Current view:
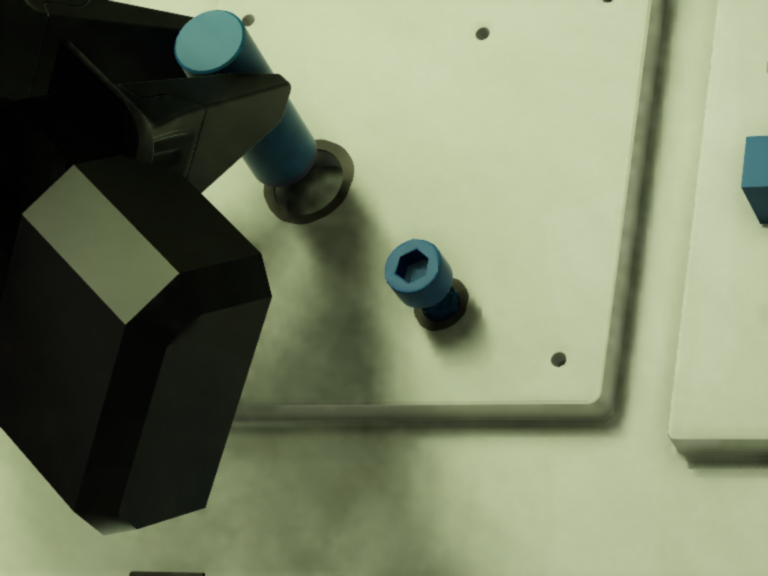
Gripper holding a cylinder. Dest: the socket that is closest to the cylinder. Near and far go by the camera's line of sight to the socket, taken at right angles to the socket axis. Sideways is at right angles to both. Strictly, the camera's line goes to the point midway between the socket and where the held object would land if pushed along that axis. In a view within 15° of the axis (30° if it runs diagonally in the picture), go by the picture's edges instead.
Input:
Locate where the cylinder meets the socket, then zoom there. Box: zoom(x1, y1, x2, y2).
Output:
zoom(150, 0, 460, 310)
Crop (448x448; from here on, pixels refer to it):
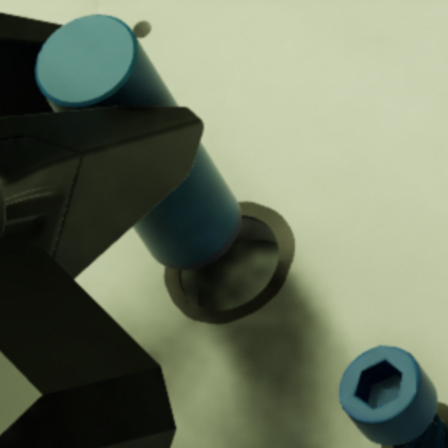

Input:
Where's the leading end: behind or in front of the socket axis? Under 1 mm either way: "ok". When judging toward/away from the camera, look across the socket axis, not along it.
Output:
Behind

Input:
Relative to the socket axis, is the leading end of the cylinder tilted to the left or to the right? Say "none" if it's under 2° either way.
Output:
Left

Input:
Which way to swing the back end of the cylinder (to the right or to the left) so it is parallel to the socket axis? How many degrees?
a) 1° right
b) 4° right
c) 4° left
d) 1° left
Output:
c

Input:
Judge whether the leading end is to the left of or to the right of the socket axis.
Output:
Left

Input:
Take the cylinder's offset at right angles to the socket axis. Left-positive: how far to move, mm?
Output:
-0.8 mm

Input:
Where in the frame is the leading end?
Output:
(194,227)

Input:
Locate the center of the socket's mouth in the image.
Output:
(228,262)

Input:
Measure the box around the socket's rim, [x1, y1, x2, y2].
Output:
[178, 215, 278, 310]

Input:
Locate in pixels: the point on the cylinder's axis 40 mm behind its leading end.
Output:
(106,91)

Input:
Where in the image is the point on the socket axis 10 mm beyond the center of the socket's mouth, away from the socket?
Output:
(204,232)

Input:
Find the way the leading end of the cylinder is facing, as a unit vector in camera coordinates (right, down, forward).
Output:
[0.29, 0.46, 0.84]

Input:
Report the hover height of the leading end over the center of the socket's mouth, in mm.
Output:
7.1 mm

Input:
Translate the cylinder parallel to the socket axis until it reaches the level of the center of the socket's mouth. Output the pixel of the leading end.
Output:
(211,249)

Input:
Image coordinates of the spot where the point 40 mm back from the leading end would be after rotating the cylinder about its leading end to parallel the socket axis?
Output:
(90,97)

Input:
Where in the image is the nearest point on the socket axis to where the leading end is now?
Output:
(211,241)

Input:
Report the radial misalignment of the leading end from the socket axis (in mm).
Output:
4.3 mm
